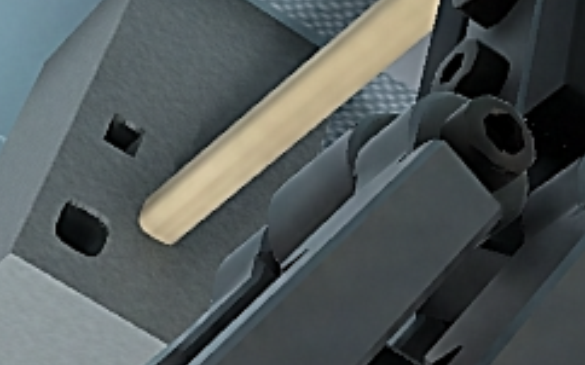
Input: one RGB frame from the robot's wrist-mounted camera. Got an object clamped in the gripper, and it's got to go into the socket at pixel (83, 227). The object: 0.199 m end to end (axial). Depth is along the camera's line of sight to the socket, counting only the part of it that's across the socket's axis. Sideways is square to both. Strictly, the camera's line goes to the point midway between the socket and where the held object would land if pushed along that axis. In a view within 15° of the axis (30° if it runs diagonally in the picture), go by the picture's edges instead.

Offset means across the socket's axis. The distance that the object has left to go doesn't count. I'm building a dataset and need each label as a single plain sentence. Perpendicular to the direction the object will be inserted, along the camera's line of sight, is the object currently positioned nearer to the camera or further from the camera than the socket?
It is positioned further from the camera.
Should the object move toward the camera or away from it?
toward
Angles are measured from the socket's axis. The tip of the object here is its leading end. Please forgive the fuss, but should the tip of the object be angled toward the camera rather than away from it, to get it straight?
No
